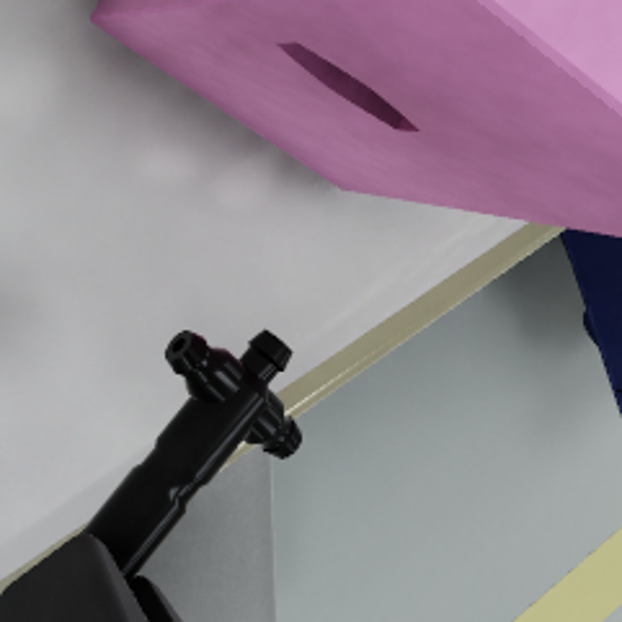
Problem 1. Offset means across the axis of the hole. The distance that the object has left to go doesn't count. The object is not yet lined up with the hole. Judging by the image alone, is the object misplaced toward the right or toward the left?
Toward the right

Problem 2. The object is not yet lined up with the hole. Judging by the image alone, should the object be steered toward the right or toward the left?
Toward the left

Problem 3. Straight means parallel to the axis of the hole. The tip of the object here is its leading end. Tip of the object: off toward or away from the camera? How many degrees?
Away, 3°

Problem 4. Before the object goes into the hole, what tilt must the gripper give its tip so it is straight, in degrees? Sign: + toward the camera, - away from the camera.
+3°

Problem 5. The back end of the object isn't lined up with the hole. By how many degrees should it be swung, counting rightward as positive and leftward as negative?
+11°

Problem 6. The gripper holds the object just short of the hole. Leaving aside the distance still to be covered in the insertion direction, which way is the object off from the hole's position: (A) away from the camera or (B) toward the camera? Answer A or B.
A

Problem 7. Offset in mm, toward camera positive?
-2.4 mm
